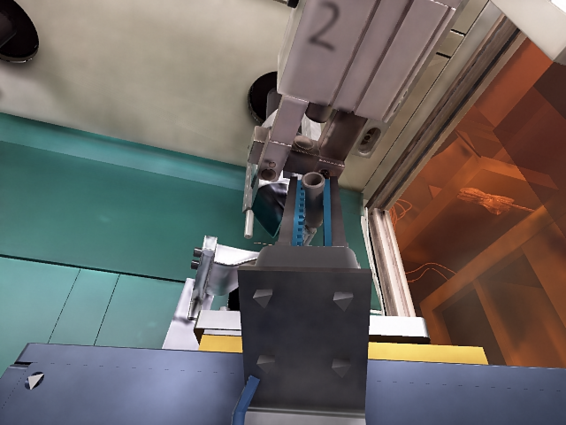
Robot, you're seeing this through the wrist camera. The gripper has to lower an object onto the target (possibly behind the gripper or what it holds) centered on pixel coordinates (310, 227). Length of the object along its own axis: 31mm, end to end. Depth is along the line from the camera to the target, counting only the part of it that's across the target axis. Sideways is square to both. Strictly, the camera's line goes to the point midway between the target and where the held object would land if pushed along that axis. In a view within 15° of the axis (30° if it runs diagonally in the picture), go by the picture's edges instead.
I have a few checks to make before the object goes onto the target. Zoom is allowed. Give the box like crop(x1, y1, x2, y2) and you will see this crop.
crop(280, 140, 380, 240)
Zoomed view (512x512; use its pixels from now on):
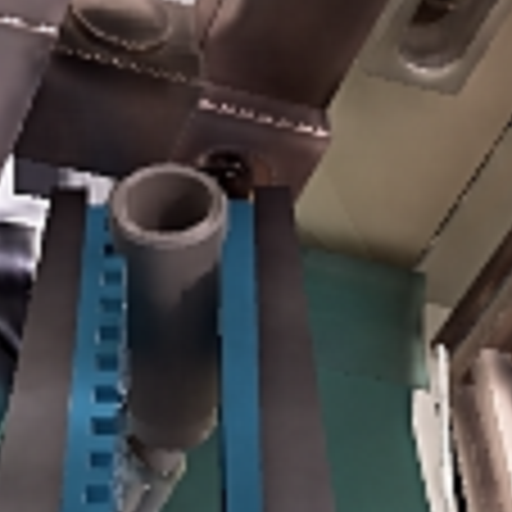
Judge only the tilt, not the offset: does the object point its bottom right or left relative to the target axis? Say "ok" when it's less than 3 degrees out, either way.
right
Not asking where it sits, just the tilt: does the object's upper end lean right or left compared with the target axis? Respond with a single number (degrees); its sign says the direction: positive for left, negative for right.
20
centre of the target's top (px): (155, 449)
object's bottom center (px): (172, 417)
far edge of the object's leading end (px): (188, 385)
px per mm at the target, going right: 9.5
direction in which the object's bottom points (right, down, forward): [0.08, 0.67, 0.74]
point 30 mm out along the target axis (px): (266, 258)
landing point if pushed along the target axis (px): (156, 443)
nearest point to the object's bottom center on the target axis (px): (170, 422)
